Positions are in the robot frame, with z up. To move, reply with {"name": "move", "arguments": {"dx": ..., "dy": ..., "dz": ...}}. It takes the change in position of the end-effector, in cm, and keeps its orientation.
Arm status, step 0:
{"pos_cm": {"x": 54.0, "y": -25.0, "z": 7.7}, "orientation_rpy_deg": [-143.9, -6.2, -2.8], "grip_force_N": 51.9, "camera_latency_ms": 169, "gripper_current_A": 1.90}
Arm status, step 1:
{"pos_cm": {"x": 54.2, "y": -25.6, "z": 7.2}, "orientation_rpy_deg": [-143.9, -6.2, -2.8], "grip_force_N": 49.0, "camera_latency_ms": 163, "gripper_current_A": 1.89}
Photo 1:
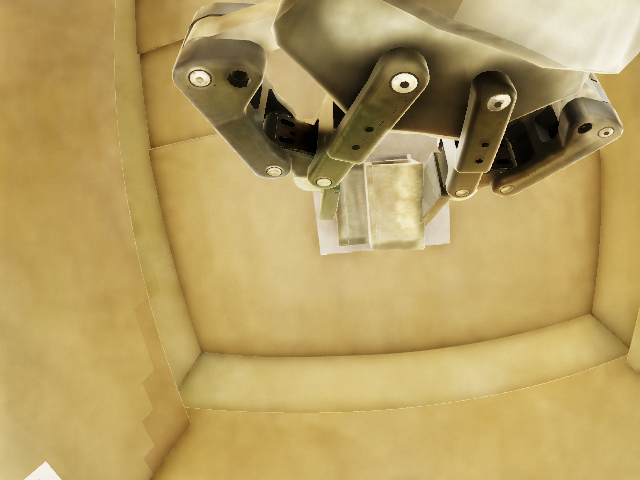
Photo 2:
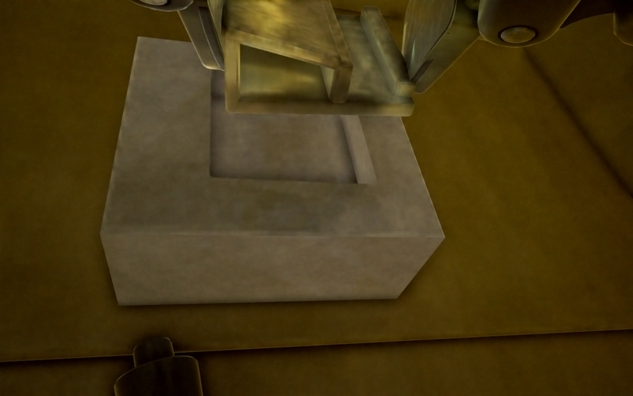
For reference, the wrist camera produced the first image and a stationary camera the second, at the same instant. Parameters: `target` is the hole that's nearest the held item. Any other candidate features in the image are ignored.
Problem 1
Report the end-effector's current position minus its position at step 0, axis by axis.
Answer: {"x": 0.2, "y": -0.6, "z": -0.5}

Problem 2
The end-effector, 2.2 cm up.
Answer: {"name": "move", "arguments": {"dx": 0.0, "dy": 0.0, "dz": 2.2}}
